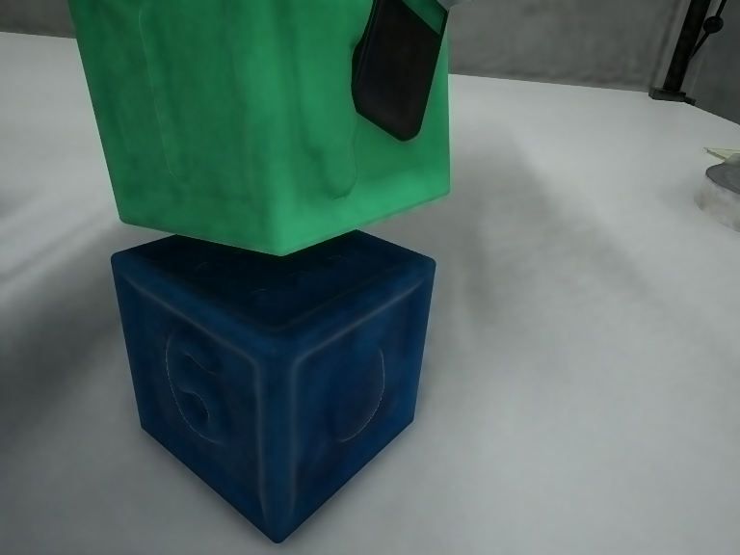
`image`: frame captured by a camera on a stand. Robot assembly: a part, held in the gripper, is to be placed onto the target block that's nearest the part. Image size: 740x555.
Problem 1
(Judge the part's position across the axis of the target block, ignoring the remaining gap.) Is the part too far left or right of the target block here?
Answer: right

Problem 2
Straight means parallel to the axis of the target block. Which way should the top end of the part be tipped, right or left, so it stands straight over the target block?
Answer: It should be tipped right.

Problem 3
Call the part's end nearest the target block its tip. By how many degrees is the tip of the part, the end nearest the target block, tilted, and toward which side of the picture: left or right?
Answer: 6.8° to the right

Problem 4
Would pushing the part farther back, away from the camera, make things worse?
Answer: Yes

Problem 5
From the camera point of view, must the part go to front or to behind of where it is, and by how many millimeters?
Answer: To front, 1.2 mm

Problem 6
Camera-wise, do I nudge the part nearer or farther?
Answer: nearer

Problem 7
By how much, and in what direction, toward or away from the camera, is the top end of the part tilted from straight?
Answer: 9.4° away from the camera

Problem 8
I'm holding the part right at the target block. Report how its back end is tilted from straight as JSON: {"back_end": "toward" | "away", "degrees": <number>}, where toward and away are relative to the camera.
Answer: {"back_end": "away", "degrees": 9.4}
